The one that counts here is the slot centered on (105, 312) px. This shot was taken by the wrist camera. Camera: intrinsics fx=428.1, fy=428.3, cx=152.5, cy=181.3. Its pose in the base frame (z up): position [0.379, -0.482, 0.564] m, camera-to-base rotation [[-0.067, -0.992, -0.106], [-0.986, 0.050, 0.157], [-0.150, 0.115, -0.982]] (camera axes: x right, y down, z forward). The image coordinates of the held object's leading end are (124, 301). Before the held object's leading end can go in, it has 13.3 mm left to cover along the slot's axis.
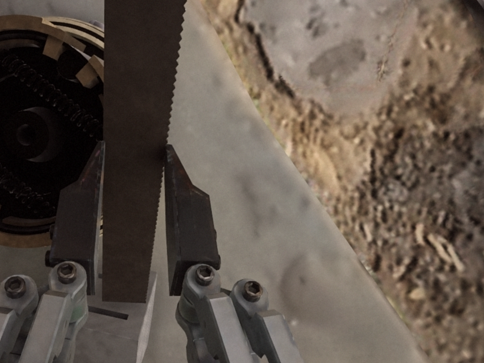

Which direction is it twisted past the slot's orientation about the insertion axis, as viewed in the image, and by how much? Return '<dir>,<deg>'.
counterclockwise,13
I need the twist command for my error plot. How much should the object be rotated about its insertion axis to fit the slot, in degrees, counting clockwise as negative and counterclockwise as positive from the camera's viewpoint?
-13°
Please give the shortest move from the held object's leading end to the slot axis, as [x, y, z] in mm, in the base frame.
[2.6, 10.5, -0.3]
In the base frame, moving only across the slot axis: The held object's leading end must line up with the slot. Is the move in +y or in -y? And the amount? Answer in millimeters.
11 mm +y
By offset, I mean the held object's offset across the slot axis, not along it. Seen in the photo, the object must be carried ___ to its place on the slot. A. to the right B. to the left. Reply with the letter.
B
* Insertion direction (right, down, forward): [-0.09, 0.84, 0.53]
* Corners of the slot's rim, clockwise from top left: (84, 304), (128, 314), (127, 320), (81, 310)
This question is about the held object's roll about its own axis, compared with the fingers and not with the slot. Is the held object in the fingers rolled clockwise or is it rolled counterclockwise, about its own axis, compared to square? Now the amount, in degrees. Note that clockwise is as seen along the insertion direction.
1 degree clockwise
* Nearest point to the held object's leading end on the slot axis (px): (105, 296)
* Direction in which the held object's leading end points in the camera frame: [-0.09, 0.73, 0.68]
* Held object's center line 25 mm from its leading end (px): (125, 275)
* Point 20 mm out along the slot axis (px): (106, 288)
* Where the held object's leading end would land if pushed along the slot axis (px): (122, 316)
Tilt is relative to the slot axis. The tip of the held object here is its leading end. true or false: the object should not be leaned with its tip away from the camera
true
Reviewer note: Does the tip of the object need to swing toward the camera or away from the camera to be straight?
The tip needs to swing 10° toward the camera.
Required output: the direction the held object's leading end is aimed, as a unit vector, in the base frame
[-0.79, 0.23, -0.57]
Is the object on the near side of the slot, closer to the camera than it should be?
Yes
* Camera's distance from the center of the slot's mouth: 26.6 cm
